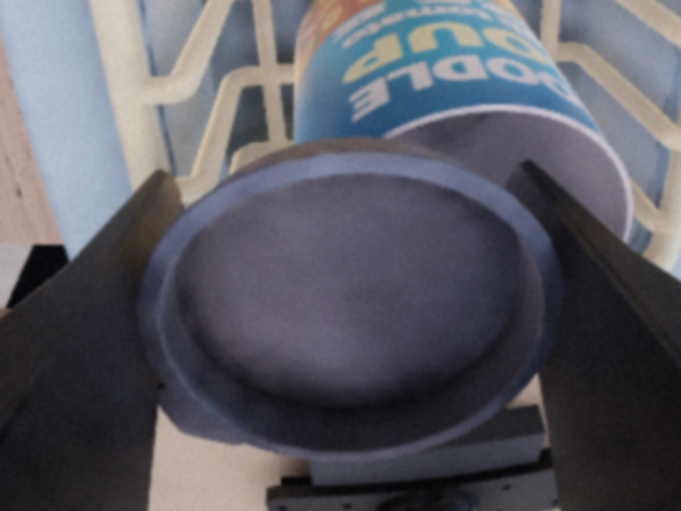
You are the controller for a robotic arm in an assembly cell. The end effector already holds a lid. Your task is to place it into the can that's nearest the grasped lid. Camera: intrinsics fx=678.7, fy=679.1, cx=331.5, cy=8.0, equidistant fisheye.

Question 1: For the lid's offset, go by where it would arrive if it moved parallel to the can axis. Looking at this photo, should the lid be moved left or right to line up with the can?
It should be moved right.
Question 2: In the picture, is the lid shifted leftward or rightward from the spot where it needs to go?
It's shifted leftward.
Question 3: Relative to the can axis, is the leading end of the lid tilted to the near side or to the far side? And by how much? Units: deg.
6.1° to the far side
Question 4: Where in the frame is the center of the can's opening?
(469, 254)
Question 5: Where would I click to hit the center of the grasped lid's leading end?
(349, 291)
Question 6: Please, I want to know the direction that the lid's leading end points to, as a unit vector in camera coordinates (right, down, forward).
[-0.02, -0.28, 0.96]
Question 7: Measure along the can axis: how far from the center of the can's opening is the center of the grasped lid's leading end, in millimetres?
6.2 mm
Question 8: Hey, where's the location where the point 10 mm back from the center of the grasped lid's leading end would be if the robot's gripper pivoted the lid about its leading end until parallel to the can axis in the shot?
(353, 336)
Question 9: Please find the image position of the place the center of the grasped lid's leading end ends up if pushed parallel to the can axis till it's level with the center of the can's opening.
(347, 266)
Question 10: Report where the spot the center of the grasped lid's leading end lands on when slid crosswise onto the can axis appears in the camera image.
(477, 278)
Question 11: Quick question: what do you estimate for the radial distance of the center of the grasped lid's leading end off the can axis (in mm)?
21.5
